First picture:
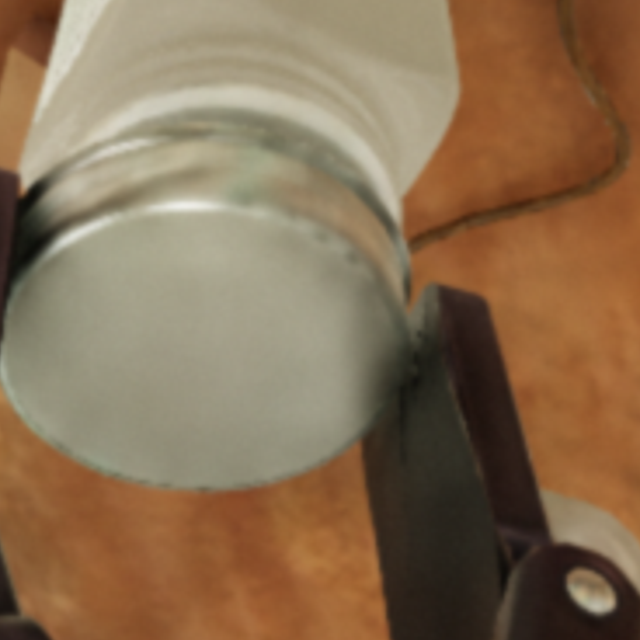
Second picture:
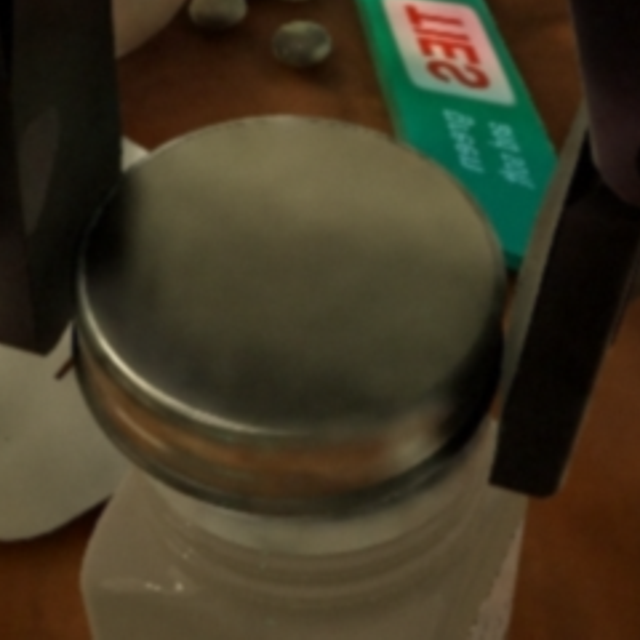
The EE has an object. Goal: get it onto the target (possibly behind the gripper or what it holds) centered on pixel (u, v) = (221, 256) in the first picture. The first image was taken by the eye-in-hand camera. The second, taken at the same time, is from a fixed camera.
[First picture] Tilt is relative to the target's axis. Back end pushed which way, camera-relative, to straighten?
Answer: Toward the camera.
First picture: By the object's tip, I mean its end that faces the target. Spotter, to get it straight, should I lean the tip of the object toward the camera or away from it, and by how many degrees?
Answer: Away from the camera, 6°
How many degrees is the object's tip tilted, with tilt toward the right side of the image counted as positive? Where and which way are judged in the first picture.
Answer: -3°
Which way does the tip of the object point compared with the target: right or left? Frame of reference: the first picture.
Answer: Left
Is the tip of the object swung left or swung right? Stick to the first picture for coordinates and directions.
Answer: It's swung left.
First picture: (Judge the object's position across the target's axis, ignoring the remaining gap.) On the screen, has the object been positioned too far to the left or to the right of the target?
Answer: It has been positioned too far to the left.
